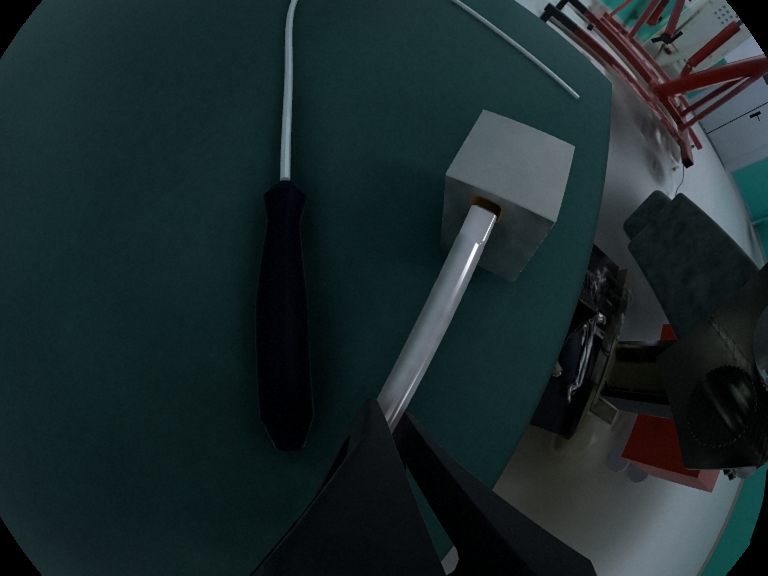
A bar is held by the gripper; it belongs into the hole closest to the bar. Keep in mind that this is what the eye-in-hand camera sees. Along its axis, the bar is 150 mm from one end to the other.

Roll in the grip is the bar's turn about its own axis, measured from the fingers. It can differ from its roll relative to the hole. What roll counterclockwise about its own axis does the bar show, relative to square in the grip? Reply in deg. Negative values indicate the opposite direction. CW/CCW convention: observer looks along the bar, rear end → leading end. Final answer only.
17
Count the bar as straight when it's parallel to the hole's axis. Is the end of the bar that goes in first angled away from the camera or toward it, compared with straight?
toward
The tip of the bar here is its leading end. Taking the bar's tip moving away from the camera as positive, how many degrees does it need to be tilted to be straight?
11°
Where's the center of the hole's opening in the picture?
[485, 209]
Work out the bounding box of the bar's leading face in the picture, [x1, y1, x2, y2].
[469, 201, 498, 222]
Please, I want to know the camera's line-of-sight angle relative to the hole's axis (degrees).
55 degrees
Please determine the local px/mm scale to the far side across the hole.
1.6
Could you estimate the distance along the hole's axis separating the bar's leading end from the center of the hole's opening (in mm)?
1.4 mm
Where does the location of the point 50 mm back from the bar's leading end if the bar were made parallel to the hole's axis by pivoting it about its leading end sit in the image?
[417, 342]
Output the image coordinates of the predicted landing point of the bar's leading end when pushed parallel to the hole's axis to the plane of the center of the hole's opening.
[484, 209]
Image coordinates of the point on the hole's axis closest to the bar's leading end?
[484, 212]
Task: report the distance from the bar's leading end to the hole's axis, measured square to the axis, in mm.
0.5 mm
